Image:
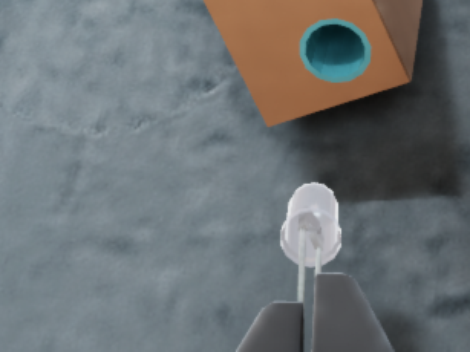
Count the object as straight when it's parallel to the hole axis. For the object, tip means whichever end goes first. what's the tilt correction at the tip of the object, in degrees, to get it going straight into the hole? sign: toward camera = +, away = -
+9°

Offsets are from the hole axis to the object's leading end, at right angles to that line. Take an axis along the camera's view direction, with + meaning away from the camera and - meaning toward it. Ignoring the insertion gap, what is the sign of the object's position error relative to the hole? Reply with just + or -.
+

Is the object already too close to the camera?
No

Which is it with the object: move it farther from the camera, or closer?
Move it closer to the camera, 9.6 mm.

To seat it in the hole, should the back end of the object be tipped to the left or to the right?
left
